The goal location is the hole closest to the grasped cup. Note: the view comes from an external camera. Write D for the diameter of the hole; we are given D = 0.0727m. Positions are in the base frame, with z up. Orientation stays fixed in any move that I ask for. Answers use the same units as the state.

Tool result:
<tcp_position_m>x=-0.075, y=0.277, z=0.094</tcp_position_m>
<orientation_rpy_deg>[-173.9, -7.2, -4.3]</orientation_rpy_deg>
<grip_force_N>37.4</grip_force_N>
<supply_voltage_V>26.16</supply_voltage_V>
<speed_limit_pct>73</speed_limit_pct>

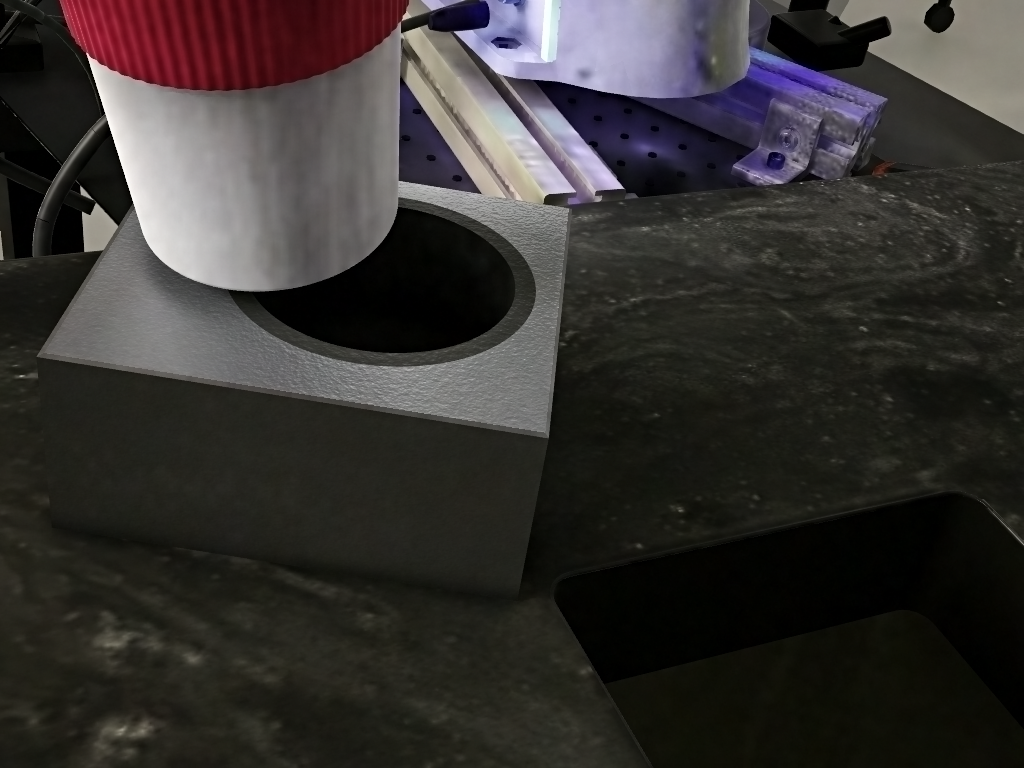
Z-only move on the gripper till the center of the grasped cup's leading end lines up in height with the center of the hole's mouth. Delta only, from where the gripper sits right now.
x=0.000, y=0.000, z=-0.011

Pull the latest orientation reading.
[-173.9, -7.2, -4.3]

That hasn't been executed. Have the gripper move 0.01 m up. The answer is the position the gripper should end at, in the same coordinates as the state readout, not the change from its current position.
x=-0.075, y=0.277, z=0.104
